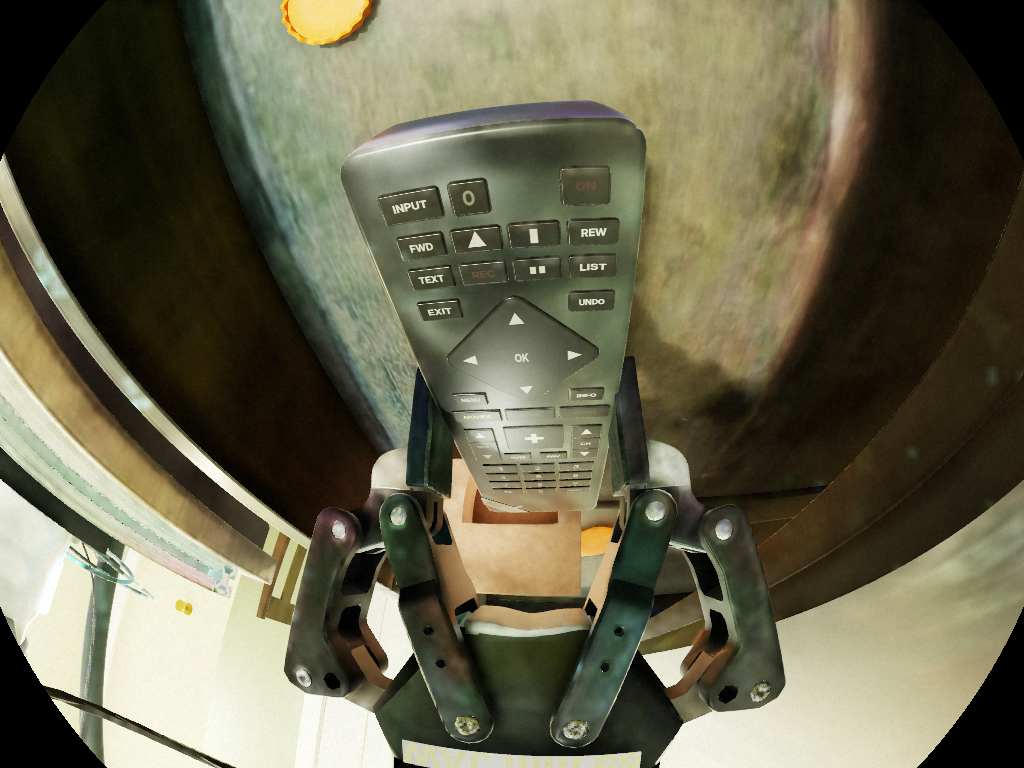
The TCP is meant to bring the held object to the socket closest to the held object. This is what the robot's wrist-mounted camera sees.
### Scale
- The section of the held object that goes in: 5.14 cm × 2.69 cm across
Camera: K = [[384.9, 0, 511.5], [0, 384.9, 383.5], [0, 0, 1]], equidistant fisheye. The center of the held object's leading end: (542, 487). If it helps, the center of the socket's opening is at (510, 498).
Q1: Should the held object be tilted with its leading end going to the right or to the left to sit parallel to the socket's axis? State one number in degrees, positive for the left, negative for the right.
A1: +0.8

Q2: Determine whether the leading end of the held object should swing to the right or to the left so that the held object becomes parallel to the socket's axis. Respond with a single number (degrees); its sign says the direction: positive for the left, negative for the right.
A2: +0.8

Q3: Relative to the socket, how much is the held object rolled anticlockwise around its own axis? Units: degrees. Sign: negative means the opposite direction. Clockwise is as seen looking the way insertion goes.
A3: +0.7

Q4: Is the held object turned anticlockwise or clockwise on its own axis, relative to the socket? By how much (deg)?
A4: 0.7° anticlockwise

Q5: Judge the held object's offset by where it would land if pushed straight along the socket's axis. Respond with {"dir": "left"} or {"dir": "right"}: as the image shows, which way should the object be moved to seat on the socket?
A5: {"dir": "left"}

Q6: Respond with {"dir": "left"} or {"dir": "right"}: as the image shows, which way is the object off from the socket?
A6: {"dir": "right"}

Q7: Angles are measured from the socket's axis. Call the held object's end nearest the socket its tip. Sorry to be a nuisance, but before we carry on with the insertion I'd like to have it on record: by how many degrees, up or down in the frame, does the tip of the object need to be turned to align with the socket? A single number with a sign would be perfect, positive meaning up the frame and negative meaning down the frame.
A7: +12.7°

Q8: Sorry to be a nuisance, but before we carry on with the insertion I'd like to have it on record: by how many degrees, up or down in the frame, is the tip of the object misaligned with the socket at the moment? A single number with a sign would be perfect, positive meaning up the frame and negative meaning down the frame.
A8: -12.7°

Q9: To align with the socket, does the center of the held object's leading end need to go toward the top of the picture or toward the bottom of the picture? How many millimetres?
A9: 1.9 mm down

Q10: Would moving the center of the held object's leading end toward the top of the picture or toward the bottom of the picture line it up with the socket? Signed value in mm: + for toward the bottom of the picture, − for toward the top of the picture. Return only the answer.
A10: +1.9
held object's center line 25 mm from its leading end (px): (539, 465)
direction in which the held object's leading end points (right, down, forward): [0.12, 0.61, 0.78]
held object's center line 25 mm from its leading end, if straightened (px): (540, 478)
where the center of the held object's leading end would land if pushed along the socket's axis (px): (543, 494)
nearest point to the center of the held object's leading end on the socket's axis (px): (505, 492)
